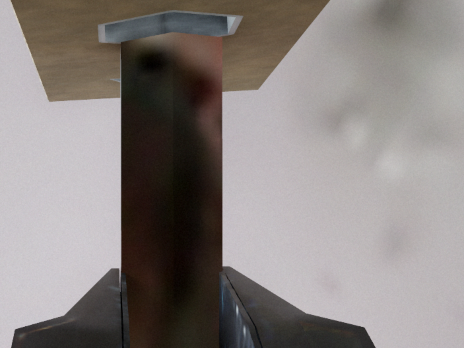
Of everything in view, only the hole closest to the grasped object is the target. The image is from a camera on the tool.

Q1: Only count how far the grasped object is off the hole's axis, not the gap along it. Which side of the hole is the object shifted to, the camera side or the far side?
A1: The far side, 6.3 mm.
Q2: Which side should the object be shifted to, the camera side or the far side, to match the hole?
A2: The camera side, 6.3 mm.
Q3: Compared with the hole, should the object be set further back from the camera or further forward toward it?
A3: Further forward
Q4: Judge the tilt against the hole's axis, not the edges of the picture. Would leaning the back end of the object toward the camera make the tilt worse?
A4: Yes
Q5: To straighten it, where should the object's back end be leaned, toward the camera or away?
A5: It should be leaned away from the camera.
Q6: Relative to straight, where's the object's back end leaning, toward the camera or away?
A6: It's leaning toward the camera.
